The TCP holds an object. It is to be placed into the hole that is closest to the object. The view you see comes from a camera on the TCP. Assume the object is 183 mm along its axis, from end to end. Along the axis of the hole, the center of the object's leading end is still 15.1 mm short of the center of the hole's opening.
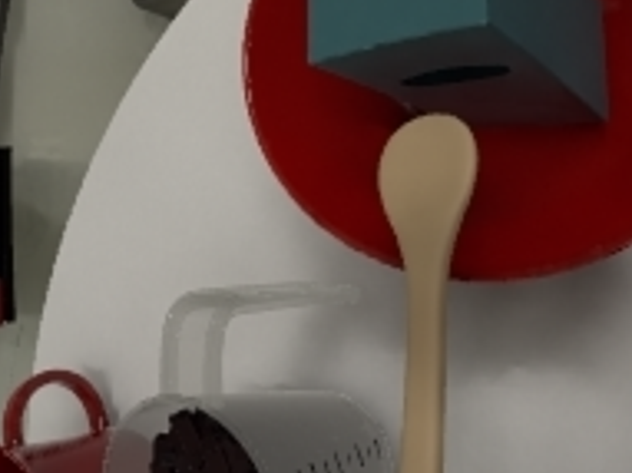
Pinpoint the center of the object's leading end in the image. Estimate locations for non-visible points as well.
[424, 118]
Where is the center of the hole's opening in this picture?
[453, 75]
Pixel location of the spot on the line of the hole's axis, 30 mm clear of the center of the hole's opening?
[453, 176]
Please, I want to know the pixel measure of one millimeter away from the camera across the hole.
1.2
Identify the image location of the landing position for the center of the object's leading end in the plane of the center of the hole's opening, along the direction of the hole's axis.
[424, 67]
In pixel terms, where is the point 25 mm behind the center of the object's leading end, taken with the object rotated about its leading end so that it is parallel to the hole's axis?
[424, 208]
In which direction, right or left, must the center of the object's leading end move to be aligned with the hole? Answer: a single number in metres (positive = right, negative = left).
0.0076
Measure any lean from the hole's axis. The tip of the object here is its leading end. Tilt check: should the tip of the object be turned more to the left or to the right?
right
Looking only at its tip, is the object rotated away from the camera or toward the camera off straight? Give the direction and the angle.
Away from the camera, 13°
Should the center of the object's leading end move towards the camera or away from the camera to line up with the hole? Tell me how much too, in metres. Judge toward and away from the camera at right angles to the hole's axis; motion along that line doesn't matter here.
Hard to tell from this view: probably between 0.0020 m away and 0.0140 m away. A closer look or another angle would help.
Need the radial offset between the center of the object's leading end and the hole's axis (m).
0.0094
